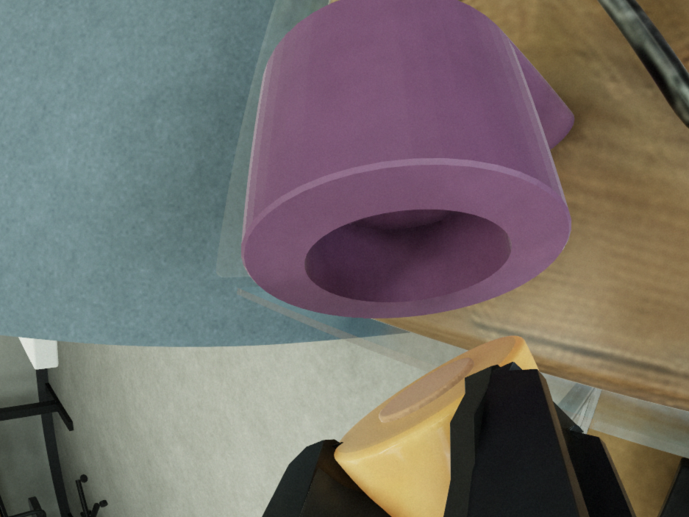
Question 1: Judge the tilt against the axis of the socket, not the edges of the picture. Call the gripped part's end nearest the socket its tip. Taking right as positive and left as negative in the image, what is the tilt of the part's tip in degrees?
-26°

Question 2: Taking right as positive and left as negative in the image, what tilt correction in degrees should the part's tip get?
26°

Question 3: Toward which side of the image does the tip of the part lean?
Left

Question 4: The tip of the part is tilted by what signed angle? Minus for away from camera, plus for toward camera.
+21°

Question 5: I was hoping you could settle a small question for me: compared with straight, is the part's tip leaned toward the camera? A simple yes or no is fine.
Yes

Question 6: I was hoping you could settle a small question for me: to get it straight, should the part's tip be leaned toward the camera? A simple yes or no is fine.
No
